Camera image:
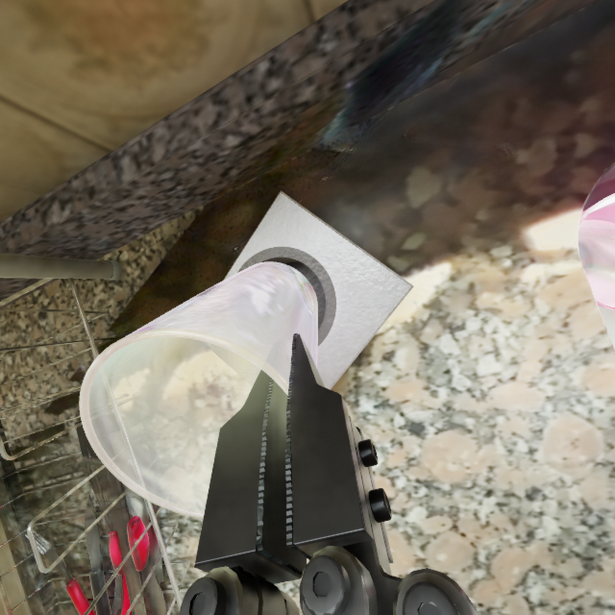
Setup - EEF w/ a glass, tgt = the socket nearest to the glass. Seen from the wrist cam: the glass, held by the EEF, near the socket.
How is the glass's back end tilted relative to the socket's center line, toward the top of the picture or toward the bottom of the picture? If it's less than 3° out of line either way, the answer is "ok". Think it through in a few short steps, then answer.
Leading end at [274, 304]
50 mm back along its center line: [252, 341]
If it were straight, that would be at [235, 310]
The difference has a component of 33.4 px toward the bottom of the picture
At about 2.13 px/mm, that's 33.4 / 2.13 = 15.7 mm
Its back end leans asin(15.7 / 50) = 18° that way, so its leading end points toward the top of the picture
So: down
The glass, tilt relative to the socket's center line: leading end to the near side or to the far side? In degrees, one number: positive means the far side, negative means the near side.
+6
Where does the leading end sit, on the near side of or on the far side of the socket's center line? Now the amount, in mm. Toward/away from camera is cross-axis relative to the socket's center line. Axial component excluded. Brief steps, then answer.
Leading end at [274, 304], socket at [280, 303]
Gap along the axis ≈ 12.3 mm
Pushed straight in, it lands at [280, 303]
Its miss has a component of 0.6 px to the near side
Scale that way ≈ 1.41 px/mm
Offset = 0.6 / 1.41 = 0.4 mm
So: 0.4 mm to the near side
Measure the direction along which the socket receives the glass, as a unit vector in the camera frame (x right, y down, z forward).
[0.26, -0.06, 0.96]
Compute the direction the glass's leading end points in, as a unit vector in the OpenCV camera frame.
[0.11, -0.36, 0.93]
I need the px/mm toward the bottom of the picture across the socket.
1.5
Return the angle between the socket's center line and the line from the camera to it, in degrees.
20
